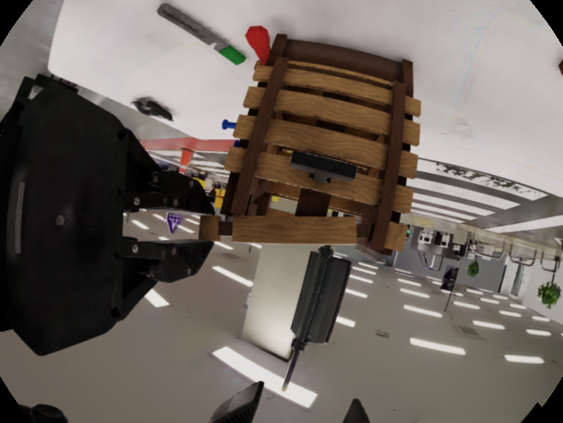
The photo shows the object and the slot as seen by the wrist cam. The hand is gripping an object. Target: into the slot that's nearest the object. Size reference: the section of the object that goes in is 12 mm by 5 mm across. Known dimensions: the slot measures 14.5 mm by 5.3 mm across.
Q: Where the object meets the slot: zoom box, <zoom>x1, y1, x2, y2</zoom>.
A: <zoom>310, 170, 410, 270</zoom>
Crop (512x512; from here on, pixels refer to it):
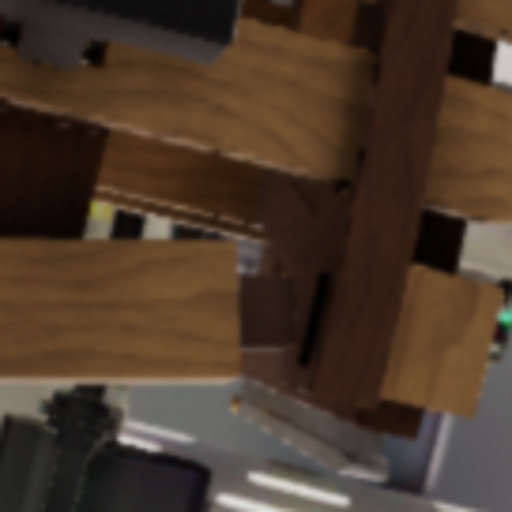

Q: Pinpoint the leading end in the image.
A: (294, 312)

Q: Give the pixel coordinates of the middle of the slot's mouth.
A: (314, 319)

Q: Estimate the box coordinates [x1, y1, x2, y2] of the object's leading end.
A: [290, 275, 299, 349]

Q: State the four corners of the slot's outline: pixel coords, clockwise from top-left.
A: (319, 275), (329, 275), (308, 364), (298, 361)

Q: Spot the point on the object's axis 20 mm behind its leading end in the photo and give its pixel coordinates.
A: (173, 312)

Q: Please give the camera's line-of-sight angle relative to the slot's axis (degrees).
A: 74

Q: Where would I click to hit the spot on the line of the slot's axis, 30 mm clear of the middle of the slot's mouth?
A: (138, 276)

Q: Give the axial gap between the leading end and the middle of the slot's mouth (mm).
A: 3.6

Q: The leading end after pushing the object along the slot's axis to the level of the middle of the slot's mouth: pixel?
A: (314, 317)

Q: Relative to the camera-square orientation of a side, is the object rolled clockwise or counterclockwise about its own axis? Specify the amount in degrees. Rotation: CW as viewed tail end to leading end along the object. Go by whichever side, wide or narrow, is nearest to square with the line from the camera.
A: 8° counterclockwise

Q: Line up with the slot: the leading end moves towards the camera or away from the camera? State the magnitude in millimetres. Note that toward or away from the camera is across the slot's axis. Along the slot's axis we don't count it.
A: Can't tell exactly from this view: probably between 7.0 mm towards and 3.0 mm away. I'd look again from closer, or from another side.

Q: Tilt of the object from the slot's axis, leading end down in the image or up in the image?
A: up

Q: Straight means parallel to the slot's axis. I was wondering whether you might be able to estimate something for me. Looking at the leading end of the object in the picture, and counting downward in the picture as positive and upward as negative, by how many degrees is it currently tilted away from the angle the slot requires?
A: -13°
